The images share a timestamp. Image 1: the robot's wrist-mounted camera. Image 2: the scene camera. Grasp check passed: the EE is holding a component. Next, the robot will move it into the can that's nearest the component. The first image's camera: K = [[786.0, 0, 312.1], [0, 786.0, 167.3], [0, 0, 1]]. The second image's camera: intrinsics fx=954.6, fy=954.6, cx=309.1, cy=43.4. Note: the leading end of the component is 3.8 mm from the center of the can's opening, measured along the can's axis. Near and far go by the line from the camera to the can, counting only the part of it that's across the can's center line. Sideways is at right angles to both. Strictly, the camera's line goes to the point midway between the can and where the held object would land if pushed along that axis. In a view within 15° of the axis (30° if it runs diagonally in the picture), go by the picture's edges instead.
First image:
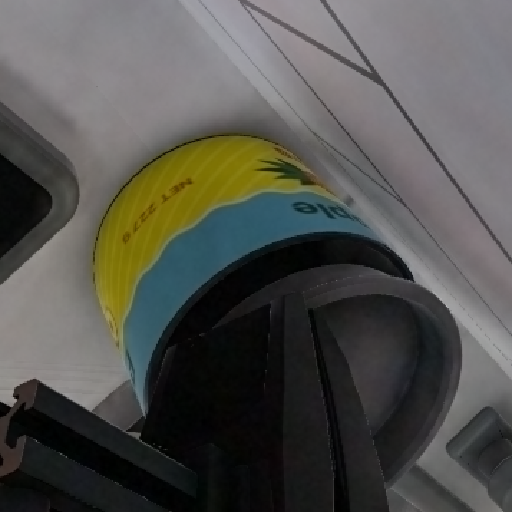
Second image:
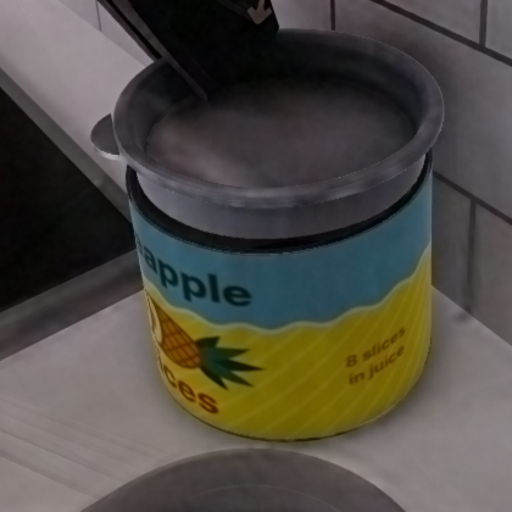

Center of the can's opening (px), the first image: (292, 362)
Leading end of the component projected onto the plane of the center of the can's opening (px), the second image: (282, 164)
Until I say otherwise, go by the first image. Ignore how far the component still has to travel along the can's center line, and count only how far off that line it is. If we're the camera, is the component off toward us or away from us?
away from us
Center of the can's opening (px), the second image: (279, 156)
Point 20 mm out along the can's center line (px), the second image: (272, 73)
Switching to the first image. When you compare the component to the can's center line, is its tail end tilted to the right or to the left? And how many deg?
Right, 1 deg
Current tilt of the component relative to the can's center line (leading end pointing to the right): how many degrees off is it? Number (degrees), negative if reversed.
-1
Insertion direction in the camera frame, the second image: [0.05, 0.89, 0.46]
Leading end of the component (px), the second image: (281, 149)
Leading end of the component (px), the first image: (303, 384)
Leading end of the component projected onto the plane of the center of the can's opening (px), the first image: (295, 373)
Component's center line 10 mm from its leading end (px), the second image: (278, 108)
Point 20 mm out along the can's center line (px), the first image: (335, 426)
